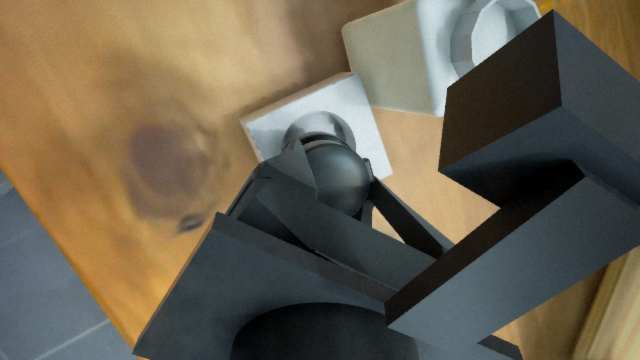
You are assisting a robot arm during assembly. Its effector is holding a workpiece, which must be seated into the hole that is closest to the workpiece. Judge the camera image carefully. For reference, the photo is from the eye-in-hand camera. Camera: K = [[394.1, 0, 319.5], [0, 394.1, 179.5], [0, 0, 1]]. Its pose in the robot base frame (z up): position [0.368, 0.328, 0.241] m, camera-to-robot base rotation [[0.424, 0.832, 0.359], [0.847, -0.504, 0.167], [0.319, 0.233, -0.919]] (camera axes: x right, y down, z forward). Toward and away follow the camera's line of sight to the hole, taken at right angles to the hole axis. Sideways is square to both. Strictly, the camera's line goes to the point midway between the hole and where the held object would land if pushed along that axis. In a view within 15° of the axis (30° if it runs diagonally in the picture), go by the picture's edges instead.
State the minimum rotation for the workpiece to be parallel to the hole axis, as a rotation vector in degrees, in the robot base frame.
[-7, -1, 0]

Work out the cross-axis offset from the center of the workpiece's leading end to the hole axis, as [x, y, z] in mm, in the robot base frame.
[-5.9, 8.8, 0.0]

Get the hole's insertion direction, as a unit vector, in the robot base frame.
[0.00, 0.00, -1.00]

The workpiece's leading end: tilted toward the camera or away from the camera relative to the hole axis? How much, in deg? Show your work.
If it were straight, the workpiece would be seen about 22° from end-on
It's seen about 20° from end-on
Its back end leans 22 - 20 = 2° toward the camera, so its leading end points away from the camera
So: away, 2°

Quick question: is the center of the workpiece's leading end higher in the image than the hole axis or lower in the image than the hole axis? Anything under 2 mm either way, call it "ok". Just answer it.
lower

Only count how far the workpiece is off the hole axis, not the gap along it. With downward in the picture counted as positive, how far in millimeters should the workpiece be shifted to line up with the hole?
-10.6 mm

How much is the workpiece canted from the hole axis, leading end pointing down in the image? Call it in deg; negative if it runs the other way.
-6
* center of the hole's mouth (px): (320, 150)
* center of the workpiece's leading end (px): (315, 169)
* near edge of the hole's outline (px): (286, 130)
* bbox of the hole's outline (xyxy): [281, 110, 356, 188]
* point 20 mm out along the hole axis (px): (332, 156)
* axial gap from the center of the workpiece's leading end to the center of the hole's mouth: 7.8 mm
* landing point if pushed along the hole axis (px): (311, 166)
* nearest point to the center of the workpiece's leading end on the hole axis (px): (324, 152)
